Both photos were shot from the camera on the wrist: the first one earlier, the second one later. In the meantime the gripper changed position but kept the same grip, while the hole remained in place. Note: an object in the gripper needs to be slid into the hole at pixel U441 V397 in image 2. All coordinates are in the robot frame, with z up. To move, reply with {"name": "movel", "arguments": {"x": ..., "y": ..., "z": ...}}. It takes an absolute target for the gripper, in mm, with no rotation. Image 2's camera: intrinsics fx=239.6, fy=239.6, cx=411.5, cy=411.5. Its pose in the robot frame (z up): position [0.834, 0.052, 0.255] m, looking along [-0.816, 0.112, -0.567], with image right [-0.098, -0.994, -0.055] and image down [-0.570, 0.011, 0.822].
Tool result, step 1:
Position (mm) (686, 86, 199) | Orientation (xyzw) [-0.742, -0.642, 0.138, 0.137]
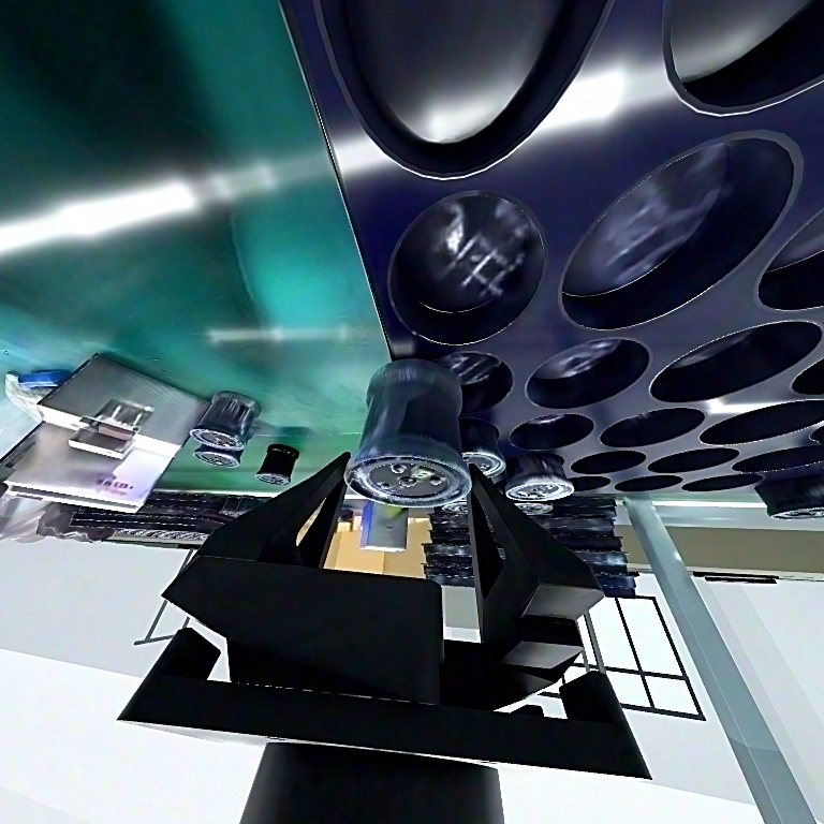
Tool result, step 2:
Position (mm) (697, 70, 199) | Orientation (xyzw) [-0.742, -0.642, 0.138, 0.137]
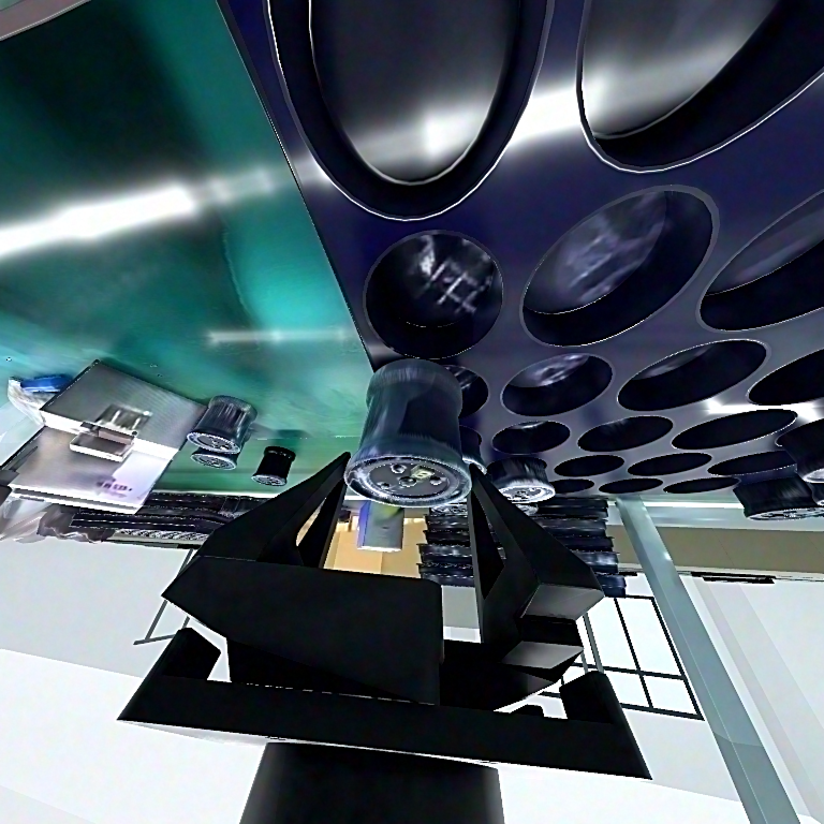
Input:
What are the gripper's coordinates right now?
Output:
(697, 70, 199)
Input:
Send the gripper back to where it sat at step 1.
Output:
{"name": "movel", "arguments": {"x": 686, "y": 86, "z": 199}}
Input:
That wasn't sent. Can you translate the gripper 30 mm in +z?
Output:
{"name": "movel", "arguments": {"x": 697, "y": 70, "z": 229}}
